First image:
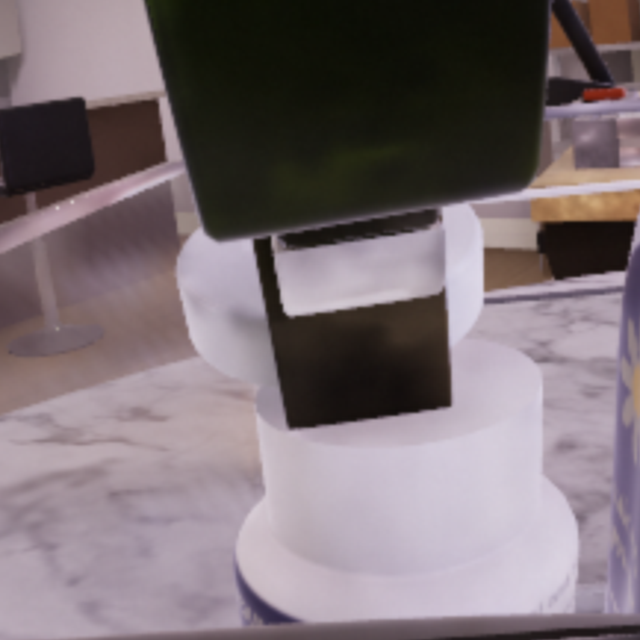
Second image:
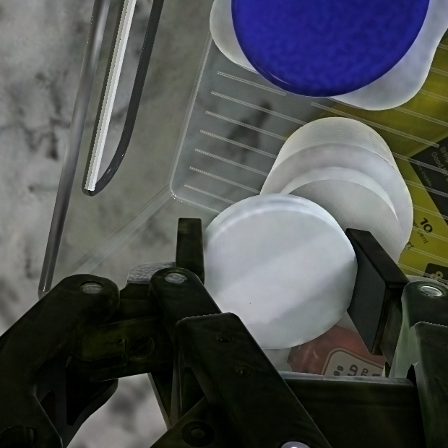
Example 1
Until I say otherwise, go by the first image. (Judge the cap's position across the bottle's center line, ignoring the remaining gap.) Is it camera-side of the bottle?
No.

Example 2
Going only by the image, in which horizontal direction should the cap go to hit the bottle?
Rightward

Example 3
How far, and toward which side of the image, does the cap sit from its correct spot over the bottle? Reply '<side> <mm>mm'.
left 8.2mm

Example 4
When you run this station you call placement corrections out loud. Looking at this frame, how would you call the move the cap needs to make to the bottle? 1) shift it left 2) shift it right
2

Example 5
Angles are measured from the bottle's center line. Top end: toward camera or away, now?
toward

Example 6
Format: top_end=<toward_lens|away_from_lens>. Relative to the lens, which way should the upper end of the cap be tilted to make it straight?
top_end=away_from_lens
